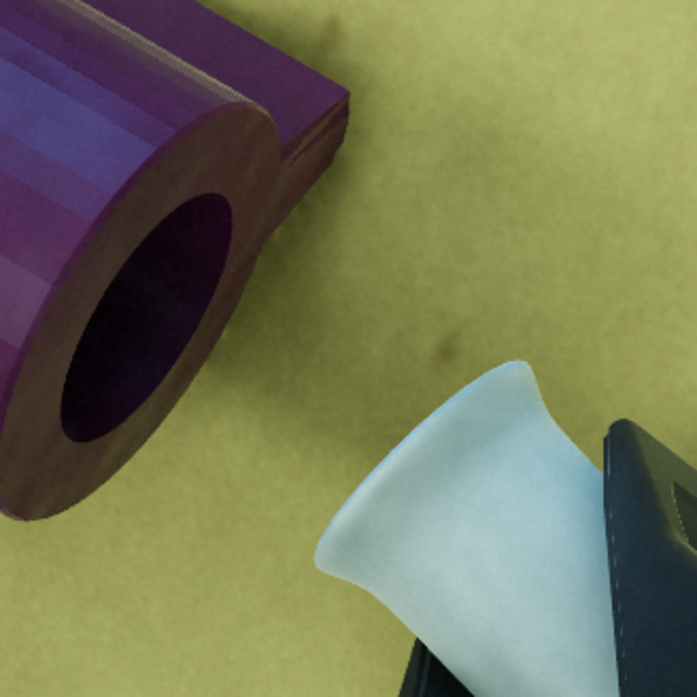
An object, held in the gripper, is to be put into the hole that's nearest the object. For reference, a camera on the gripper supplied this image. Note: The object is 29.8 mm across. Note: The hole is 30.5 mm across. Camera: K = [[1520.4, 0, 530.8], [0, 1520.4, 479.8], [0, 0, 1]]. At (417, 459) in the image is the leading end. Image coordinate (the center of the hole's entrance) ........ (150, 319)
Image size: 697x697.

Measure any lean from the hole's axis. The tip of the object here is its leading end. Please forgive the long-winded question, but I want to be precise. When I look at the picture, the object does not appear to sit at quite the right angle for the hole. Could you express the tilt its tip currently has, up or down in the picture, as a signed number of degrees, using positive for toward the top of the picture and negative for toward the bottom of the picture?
+15°

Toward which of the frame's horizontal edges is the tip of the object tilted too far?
Toward the top edge

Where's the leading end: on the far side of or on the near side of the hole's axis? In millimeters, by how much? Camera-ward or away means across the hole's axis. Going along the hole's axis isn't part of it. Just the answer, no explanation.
near side, 4.3 mm

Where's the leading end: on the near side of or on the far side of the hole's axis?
near side
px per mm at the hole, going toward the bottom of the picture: 9.4
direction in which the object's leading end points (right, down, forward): [-0.70, -0.71, 0.11]
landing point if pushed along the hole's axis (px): (147, 298)
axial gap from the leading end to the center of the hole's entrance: 33.0 mm
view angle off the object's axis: 80 degrees
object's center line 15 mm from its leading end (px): (519, 564)
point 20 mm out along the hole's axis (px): (309, 414)
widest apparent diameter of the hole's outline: 288 px
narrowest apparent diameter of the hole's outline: 97 px

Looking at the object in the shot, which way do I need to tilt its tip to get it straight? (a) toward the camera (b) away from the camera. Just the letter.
a

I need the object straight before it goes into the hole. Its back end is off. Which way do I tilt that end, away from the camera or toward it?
Away from the camera.
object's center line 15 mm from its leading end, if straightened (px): (543, 535)
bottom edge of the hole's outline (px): (75, 442)
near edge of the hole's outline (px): (104, 292)
